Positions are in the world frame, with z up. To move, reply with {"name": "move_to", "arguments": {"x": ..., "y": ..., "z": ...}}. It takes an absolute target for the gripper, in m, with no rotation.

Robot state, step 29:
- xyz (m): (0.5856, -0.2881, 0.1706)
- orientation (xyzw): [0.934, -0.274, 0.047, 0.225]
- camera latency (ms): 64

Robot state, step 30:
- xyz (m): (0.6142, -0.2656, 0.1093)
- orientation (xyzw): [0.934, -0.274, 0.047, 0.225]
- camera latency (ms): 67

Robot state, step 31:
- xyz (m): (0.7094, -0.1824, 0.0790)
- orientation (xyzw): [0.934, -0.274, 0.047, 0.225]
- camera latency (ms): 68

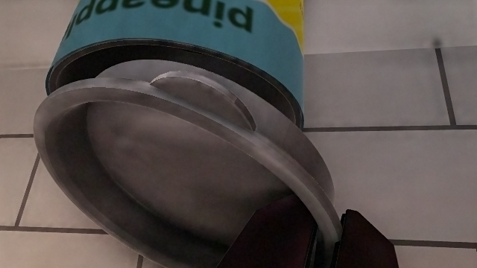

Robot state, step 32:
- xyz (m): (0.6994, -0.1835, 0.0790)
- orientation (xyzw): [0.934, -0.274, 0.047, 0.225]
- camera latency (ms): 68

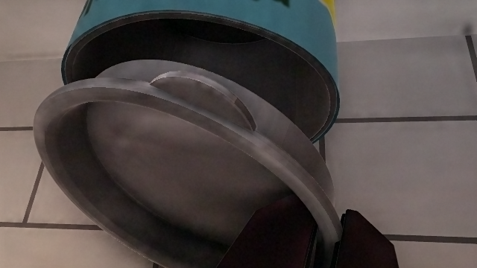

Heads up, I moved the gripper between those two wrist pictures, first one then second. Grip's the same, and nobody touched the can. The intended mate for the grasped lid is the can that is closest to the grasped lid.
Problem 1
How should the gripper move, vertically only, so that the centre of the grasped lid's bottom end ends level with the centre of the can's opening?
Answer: {"name": "move_to", "arguments": {"x": 0.6994, "y": -0.1835, "z": 0.0635}}
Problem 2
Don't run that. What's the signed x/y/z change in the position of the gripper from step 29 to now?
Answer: (0.1138, 0.1046, -0.0916)
